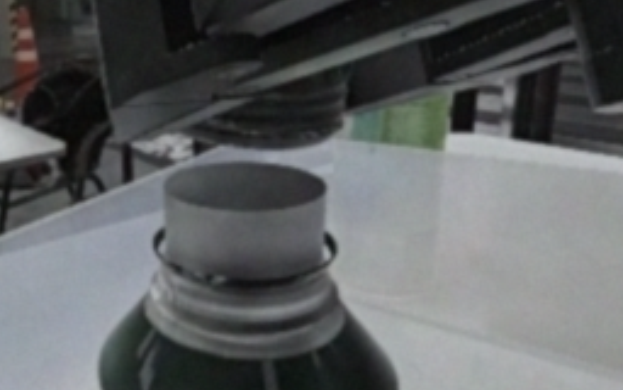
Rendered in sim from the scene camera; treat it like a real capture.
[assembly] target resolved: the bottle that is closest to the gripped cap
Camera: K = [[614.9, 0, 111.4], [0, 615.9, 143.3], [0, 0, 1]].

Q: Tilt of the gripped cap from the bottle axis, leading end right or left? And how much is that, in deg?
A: left, 7°
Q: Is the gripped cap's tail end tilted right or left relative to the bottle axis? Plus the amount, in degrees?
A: right, 7°
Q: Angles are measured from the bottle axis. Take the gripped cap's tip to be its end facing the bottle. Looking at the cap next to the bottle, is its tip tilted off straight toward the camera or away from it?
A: Its tip is tilted off away from the camera.
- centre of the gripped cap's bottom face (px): (242, 121)
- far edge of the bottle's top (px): (242, 161)
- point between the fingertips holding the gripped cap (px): (212, 75)
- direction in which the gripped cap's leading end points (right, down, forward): [-0.05, 0.94, 0.33]
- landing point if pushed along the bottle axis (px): (242, 183)
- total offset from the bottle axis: 0.1 mm
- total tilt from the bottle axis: 8°
